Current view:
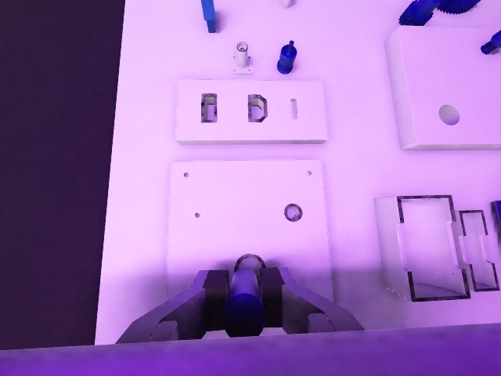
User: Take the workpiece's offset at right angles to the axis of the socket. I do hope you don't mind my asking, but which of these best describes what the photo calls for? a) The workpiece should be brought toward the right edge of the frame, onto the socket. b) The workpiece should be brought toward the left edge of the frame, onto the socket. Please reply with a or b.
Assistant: a

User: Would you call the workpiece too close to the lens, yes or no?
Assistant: No

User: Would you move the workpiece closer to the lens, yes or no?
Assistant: Yes

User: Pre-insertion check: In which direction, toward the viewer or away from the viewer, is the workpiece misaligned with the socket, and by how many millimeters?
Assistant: Away from the viewer, 4 mm

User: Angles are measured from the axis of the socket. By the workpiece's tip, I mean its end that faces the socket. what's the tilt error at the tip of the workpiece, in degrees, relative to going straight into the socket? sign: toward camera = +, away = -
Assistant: -7°

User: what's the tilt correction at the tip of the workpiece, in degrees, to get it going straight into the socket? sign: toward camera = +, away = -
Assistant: +7°
